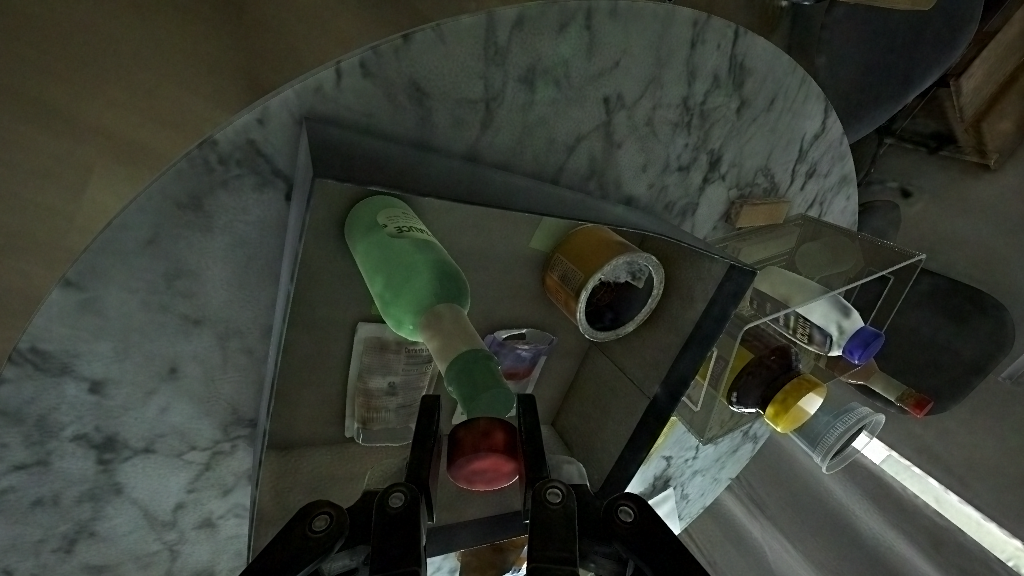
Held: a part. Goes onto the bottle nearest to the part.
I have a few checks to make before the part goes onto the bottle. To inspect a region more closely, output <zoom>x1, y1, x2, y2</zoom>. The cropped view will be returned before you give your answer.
<zoom>400, 370, 530, 500</zoom>
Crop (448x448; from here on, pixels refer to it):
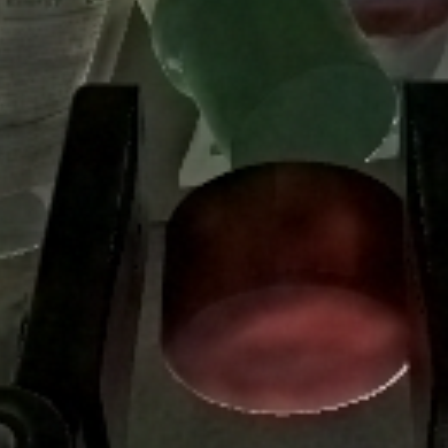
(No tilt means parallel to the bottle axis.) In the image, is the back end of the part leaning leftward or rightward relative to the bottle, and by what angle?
Leftward, 20.9°
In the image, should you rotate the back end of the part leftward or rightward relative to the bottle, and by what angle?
Rightward, 20.9°
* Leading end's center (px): (289, 234)
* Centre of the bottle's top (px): (316, 132)
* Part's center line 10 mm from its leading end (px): (291, 321)
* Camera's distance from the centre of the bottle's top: 17.5 cm
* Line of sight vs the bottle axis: 51.7°
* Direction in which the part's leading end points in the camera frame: [-0.07, -0.59, 0.80]
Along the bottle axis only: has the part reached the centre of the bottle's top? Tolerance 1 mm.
No
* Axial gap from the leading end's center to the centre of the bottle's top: 11.6 mm
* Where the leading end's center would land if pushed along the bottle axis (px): (251, 156)
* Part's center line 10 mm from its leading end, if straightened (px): (326, 309)
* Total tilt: 21.0°
